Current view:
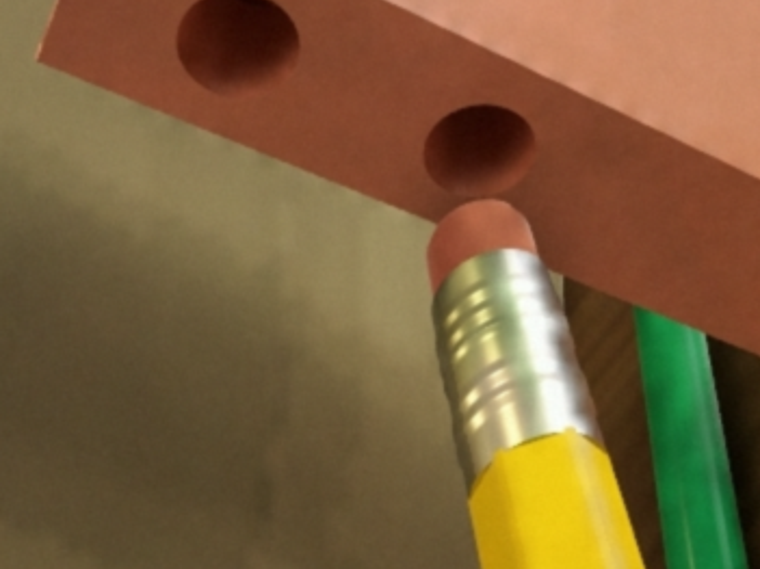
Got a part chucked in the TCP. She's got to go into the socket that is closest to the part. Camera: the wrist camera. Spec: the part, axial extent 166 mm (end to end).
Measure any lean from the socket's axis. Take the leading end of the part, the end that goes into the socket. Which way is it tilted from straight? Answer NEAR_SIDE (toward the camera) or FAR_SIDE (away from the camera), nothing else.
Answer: FAR_SIDE
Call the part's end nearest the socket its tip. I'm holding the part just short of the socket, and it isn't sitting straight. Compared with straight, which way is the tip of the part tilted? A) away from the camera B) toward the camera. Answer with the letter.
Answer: A
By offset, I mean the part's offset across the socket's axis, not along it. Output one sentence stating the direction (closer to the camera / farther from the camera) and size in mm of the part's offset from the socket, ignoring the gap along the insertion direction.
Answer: The part is 2.6 mm closer to the camera.
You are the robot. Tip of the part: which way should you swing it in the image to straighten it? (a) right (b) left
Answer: a
